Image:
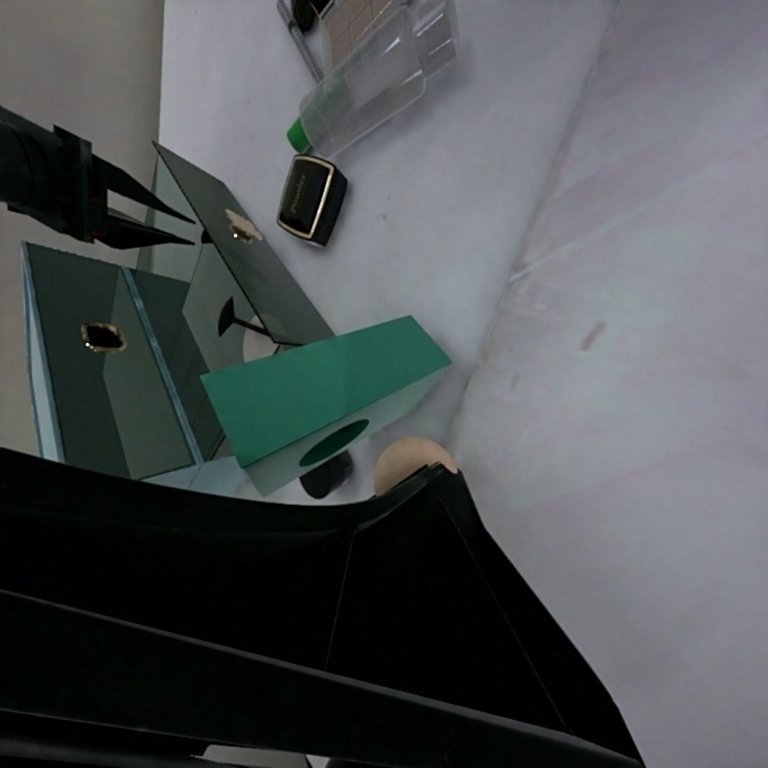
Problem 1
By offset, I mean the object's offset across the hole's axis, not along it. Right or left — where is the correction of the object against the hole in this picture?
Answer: Left
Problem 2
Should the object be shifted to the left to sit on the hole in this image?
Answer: Yes
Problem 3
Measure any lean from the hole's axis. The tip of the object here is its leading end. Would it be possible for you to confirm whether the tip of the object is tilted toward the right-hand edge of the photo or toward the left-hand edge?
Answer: It is tilted toward the right-hand edge.
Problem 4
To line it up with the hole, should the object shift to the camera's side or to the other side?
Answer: the other side
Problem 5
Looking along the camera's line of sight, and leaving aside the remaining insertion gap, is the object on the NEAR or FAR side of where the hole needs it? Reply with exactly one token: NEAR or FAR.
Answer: NEAR
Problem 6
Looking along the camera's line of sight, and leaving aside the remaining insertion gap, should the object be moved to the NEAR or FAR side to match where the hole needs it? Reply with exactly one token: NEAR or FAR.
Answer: FAR
